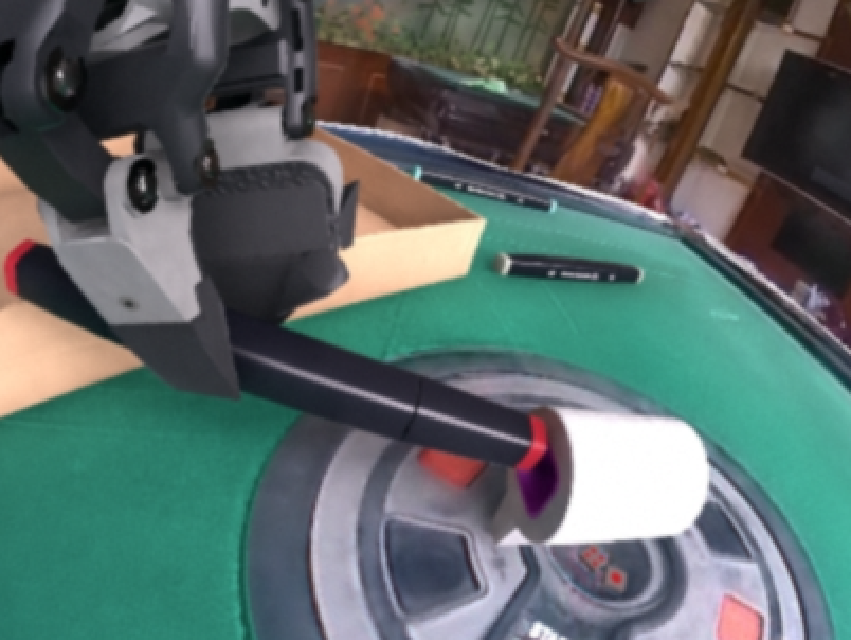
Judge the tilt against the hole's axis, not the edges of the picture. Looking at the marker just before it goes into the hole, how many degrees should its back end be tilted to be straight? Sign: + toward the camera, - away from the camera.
+2°
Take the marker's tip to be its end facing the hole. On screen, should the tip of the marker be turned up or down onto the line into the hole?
up
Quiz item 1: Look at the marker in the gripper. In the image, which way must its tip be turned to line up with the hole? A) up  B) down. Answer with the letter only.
A
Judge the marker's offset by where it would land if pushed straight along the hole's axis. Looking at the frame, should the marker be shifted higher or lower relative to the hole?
Lower
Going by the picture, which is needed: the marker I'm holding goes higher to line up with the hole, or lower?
lower
